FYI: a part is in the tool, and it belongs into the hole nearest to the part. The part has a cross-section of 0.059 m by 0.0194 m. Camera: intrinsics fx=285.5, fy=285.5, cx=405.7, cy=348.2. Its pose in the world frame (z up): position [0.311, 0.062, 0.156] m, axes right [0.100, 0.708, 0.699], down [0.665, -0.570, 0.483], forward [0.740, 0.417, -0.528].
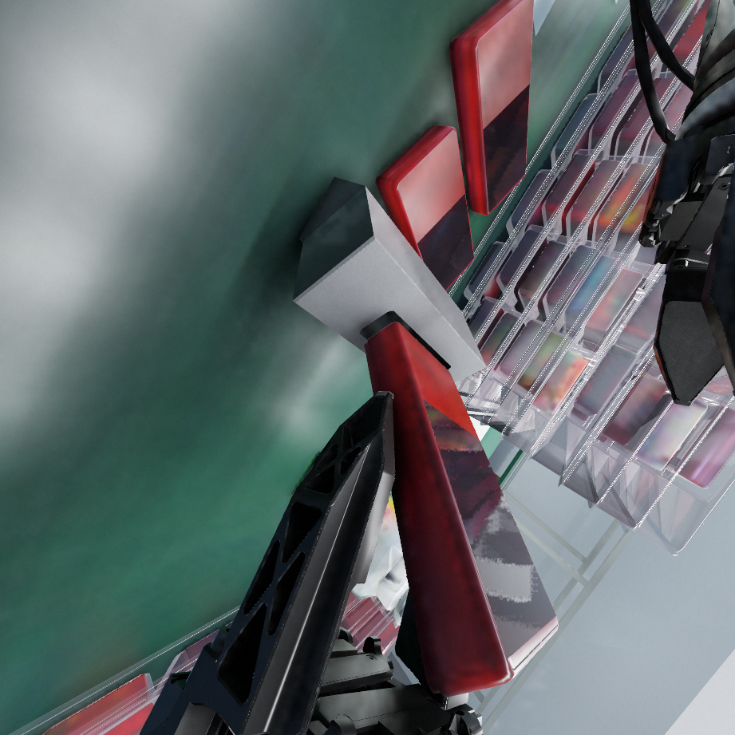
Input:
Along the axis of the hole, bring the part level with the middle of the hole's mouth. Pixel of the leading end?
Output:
(410, 351)
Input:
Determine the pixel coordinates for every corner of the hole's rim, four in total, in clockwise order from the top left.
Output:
(357, 332), (391, 308), (452, 367), (423, 383)
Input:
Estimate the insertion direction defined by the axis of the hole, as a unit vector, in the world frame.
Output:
[0.00, 0.58, -0.81]
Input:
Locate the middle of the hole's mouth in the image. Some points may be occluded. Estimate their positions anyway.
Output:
(409, 351)
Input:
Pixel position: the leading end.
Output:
(411, 356)
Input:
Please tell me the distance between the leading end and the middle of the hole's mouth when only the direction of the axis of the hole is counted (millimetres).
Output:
3.5 mm
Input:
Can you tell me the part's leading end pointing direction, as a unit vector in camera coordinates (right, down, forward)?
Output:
[-0.23, -0.70, 0.67]
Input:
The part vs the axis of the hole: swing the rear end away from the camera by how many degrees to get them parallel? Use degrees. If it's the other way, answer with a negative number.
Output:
0
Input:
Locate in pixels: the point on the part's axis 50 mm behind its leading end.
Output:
(439, 442)
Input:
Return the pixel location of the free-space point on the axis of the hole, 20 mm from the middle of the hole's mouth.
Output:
(416, 380)
